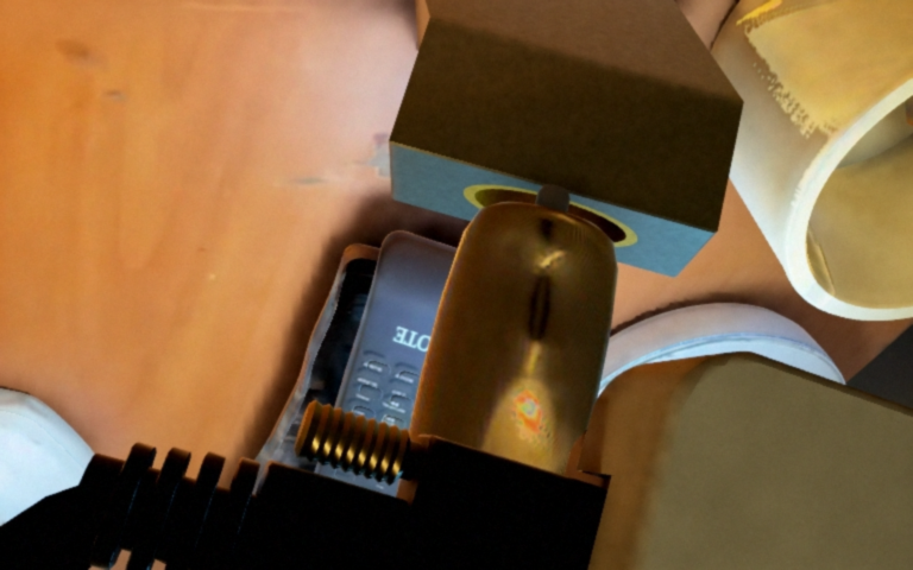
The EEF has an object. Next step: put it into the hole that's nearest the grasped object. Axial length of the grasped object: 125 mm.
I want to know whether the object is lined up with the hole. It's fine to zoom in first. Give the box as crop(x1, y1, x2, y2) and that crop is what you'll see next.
crop(250, 20, 730, 500)
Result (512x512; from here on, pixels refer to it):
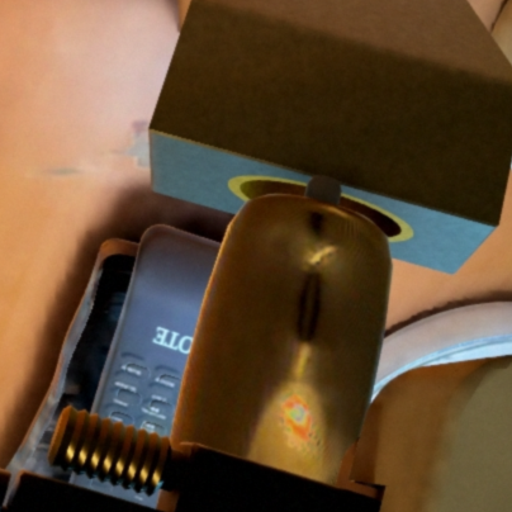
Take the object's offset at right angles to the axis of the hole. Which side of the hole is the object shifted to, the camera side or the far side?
The camera side, 18.9 mm.
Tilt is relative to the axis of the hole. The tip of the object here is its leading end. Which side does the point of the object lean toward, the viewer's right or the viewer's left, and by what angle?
The viewer's left, 2°
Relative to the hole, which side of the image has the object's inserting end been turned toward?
Left
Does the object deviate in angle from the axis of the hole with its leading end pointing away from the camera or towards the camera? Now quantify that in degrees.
1° away
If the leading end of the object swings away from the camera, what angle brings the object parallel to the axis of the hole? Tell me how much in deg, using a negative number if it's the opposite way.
-1
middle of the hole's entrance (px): [320, 209]
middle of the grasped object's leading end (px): [325, 182]
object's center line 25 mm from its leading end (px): [300, 291]
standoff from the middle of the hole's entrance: 1.8 mm
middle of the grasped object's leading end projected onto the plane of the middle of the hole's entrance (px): [327, 175]
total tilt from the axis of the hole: 2°
